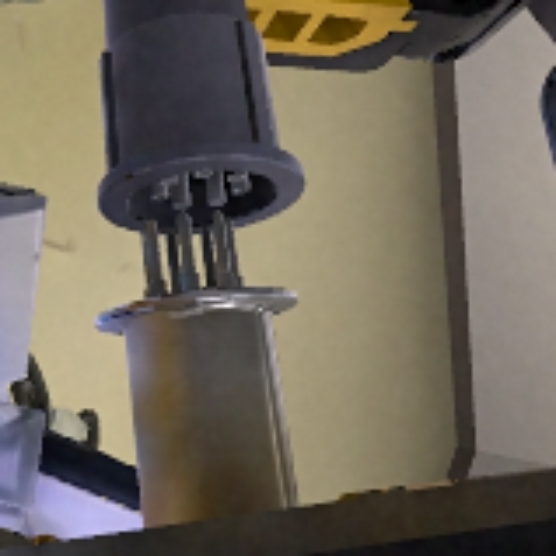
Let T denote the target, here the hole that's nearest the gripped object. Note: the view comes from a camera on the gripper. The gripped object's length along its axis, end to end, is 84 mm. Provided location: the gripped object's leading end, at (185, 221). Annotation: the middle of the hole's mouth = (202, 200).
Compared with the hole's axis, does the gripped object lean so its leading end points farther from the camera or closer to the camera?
Closer
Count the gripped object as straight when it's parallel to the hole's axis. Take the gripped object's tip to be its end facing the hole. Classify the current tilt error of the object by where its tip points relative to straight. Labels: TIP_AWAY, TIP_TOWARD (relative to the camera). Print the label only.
TIP_TOWARD
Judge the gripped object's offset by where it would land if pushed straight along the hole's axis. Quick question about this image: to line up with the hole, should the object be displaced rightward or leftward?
It should be displaced rightward.
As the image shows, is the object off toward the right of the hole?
No
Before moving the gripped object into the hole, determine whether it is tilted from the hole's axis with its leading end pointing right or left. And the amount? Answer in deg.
1° left
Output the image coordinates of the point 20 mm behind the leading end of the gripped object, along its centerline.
(202, 360)
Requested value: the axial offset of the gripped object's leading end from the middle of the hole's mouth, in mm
1.7
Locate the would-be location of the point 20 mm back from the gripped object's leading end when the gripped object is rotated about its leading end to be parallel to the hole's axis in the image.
(199, 359)
